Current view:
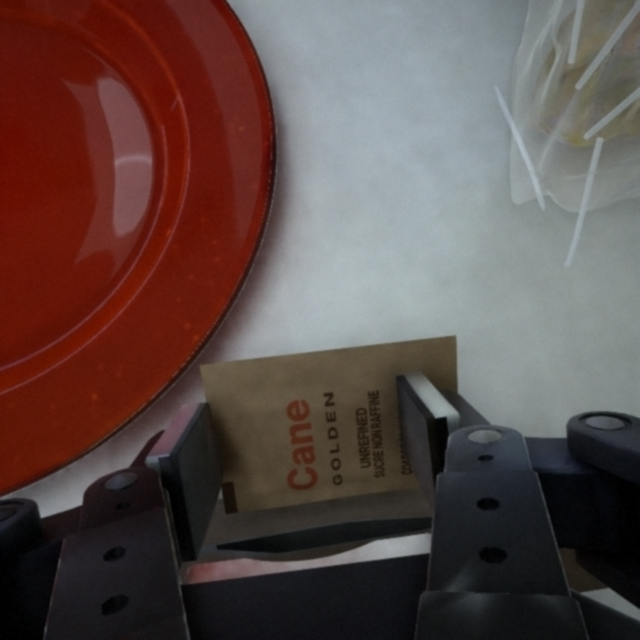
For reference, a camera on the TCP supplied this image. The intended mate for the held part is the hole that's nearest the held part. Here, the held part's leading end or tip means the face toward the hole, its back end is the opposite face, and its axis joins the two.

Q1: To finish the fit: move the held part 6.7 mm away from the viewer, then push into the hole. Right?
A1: No. That move goes the wrong way. Move the held part 6.7 mm toward the viewer. Then push it straight in.

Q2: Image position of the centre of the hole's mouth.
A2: (348, 531)

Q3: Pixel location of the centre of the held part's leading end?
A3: (344, 497)

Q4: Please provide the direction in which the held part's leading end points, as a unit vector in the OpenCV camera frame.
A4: [0.10, 0.96, 0.27]

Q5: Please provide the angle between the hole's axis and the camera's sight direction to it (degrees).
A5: 51

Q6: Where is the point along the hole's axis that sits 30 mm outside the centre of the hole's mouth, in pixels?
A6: (337, 428)

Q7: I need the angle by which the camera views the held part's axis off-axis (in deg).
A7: 55

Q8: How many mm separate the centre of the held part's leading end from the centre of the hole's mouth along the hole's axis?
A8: 5.6 mm

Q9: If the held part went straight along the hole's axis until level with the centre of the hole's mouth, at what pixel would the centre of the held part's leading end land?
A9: (346, 515)

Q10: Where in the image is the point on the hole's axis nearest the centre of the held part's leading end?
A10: (346, 513)
